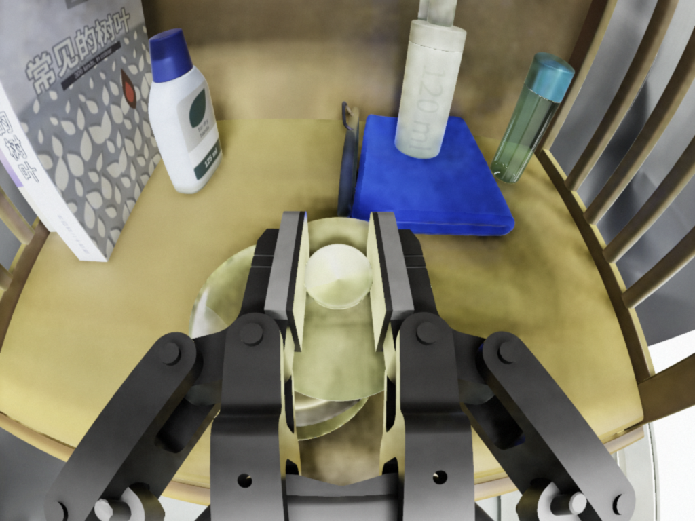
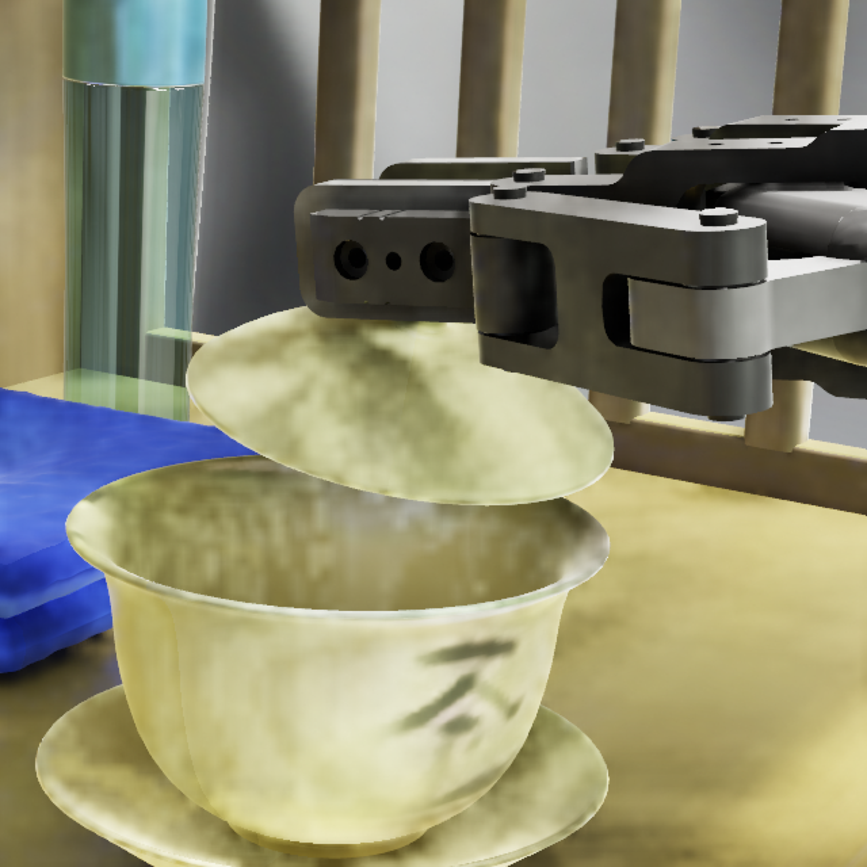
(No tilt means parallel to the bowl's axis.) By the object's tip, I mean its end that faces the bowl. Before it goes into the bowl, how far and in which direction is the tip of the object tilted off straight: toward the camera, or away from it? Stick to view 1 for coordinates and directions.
11° away from the camera
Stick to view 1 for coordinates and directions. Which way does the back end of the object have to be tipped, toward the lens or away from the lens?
Away from the lens
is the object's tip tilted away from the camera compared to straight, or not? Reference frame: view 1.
yes
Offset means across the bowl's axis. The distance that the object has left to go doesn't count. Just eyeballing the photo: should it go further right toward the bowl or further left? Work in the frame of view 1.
It should go further left.
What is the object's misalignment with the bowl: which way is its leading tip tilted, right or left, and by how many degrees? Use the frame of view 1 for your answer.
Right, 4 degrees
